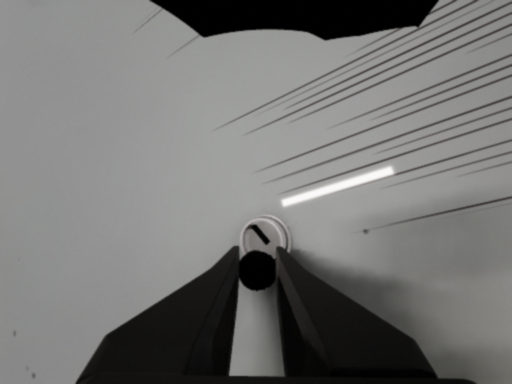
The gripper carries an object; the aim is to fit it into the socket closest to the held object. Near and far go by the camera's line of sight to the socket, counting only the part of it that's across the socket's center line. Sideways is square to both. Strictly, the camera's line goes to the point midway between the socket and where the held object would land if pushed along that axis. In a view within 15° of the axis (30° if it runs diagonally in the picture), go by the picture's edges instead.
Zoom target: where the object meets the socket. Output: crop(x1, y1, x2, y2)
crop(180, 180, 330, 330)
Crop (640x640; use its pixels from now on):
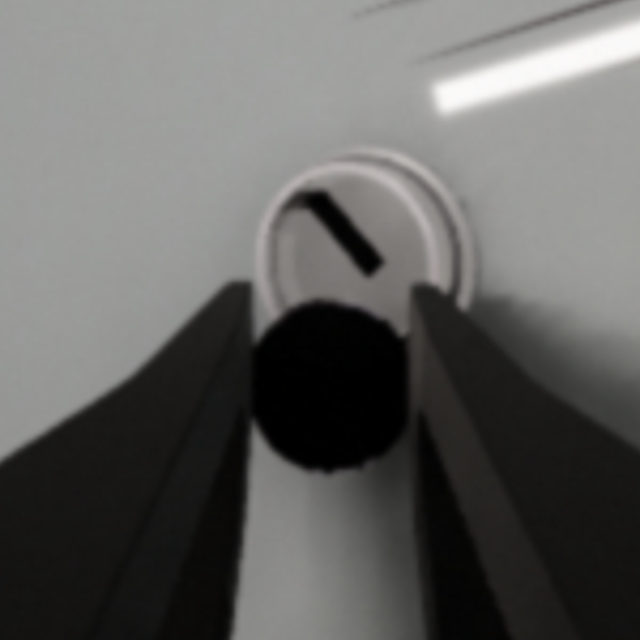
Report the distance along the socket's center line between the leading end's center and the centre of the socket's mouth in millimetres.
4.6 mm
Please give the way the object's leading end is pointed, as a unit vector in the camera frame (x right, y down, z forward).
[0.00, 0.15, 0.99]
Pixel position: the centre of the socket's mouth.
x=343, y=263
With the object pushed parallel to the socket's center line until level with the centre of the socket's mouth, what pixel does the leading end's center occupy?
x=346, y=374
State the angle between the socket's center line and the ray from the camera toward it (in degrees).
25 degrees
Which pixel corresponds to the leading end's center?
x=330, y=381
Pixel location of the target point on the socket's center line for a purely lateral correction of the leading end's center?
x=328, y=266
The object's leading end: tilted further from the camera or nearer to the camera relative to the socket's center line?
Further
